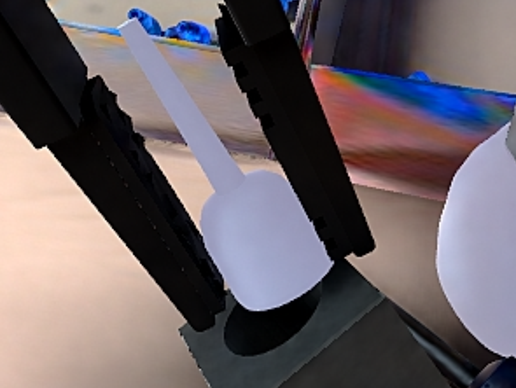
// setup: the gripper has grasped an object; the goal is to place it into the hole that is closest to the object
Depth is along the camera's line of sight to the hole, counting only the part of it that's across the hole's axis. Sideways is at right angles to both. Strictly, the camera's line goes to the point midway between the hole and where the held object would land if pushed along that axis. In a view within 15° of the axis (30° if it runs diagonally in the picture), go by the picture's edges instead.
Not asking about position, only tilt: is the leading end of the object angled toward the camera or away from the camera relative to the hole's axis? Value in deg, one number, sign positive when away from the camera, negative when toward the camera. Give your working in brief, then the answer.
If it were straight, the object would be seen about 58° from end-on
It's seen about 65° from end-on
Its back end leans 65 - 58 = 7° away from the camera, so its leading end points toward the camera
So: -7
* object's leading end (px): [288, 274]
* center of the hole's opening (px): [272, 309]
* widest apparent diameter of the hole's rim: 117 px
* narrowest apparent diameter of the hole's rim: 64 px
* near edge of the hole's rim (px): [293, 336]
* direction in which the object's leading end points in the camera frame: [0.44, 0.75, 0.50]
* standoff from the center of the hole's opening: 2.5 mm
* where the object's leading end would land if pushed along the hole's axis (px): [296, 285]
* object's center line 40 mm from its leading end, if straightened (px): [129, 79]
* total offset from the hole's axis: 5.7 mm
